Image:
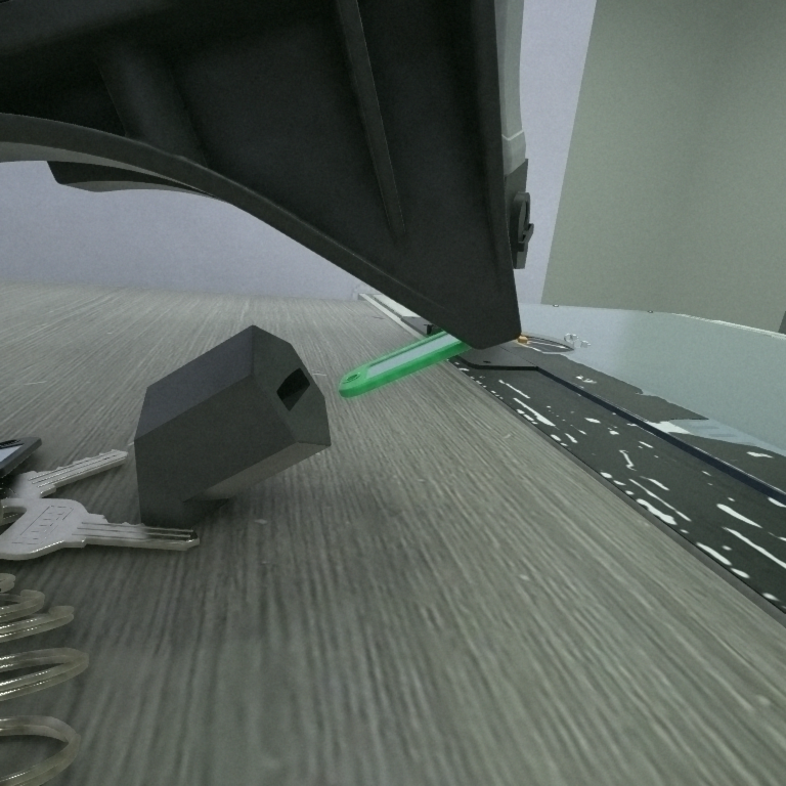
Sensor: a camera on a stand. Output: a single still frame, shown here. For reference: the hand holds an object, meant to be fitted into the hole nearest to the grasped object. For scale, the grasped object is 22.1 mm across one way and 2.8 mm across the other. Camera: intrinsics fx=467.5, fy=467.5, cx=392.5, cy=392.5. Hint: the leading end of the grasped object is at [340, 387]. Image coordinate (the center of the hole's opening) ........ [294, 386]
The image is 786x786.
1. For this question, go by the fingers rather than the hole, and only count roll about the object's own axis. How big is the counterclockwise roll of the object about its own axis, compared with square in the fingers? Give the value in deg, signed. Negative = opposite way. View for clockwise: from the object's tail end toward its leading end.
-2

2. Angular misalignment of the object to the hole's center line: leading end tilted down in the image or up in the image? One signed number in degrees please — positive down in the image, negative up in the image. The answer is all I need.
-5

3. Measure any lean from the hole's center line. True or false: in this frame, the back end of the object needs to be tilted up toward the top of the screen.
True

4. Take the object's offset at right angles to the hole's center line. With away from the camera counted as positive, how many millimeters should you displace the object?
3.0 mm

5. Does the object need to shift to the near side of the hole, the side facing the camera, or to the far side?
far

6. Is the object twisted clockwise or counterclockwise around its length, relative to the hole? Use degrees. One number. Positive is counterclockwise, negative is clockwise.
2

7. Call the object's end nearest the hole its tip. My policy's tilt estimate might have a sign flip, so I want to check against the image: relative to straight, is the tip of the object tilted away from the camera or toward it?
The tip is tilted toward the camera.
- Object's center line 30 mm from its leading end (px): [439, 345]
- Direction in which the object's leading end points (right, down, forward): [-0.92, 0.38, 0.10]
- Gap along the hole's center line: 13.1 mm
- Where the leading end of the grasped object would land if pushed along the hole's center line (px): [302, 408]
